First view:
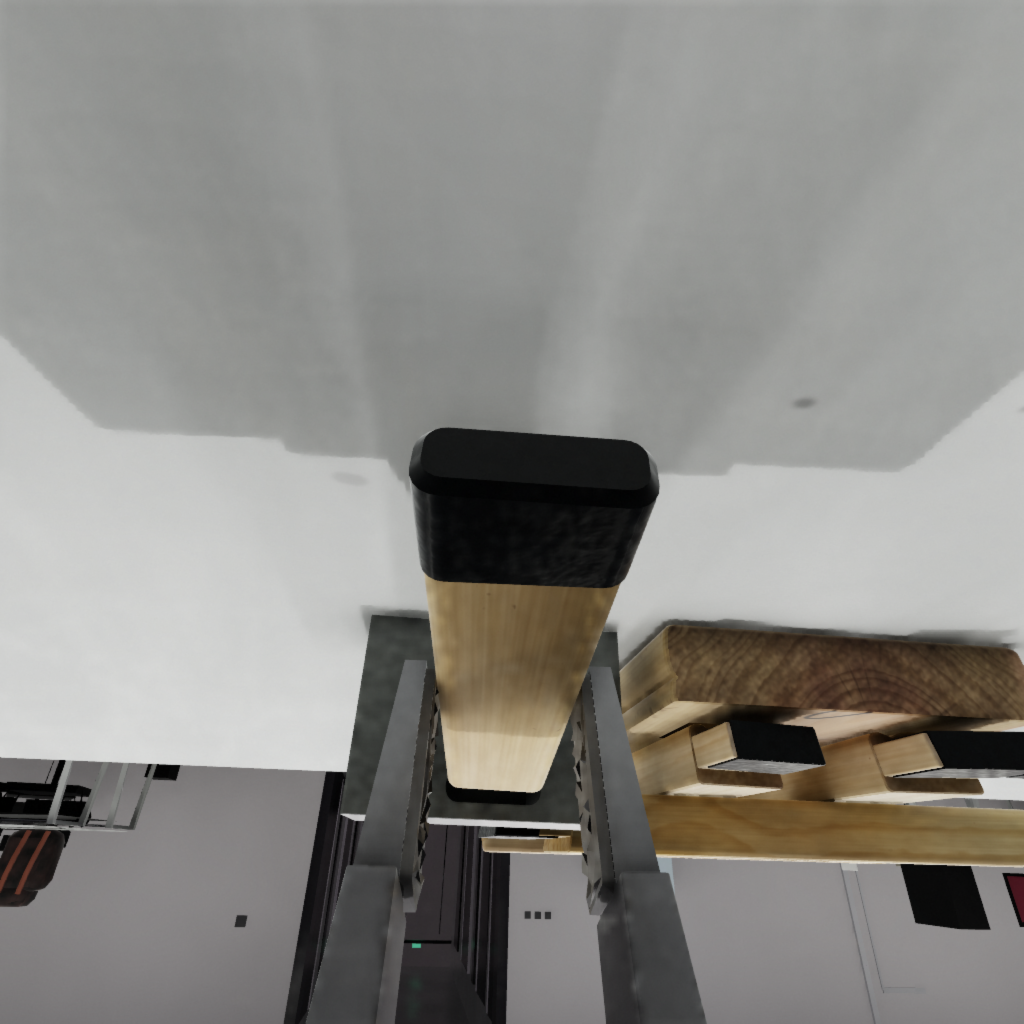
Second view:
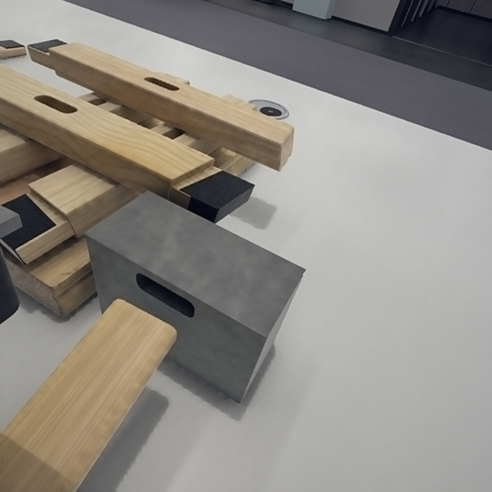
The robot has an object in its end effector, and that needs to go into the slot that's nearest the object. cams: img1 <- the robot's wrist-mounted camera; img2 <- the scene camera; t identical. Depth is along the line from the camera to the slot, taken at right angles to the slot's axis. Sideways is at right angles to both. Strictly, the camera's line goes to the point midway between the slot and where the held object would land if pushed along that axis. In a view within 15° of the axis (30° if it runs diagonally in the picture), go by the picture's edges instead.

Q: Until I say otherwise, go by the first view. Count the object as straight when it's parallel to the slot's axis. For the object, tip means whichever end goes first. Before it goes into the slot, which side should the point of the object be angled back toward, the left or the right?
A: It should be angled back toward the left.

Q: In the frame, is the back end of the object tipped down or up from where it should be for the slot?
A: up

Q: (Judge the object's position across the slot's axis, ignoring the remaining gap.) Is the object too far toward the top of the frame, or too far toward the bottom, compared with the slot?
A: Too far toward the top

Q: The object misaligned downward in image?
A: No

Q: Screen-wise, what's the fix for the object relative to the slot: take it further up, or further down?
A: Take it further down on the screen.

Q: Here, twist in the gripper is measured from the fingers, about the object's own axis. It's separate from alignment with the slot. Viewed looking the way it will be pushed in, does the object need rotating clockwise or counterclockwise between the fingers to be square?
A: counterclockwise

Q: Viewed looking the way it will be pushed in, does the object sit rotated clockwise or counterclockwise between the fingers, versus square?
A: clockwise

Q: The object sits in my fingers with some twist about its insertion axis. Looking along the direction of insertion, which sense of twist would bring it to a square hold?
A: Counterclockwise
